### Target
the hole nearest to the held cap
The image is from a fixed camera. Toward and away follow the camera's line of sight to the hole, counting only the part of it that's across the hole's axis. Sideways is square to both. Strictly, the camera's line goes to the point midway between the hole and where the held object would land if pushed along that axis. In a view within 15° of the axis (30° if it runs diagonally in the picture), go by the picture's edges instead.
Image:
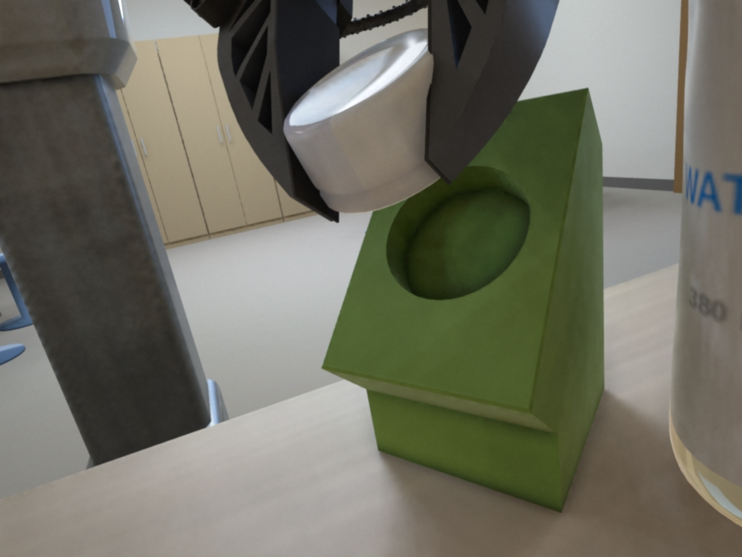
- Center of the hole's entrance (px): (452, 229)
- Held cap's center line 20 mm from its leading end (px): (356, 80)
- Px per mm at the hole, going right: 3.5
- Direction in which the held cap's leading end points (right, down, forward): [0.48, 0.67, 0.57]
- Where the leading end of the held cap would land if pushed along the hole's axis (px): (453, 227)
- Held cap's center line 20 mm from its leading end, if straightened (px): (351, 97)
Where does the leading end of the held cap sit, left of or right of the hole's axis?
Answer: Right
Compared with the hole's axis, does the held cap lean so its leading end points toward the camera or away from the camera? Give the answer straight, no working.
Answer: Toward
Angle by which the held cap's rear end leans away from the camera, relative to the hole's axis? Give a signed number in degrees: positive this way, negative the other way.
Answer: 15
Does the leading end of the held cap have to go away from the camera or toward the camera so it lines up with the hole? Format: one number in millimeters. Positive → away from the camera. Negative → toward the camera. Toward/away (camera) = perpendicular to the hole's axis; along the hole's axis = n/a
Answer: -0.3
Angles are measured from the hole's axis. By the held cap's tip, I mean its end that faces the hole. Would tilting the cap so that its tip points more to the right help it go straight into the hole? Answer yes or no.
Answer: yes
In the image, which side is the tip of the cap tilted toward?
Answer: Left
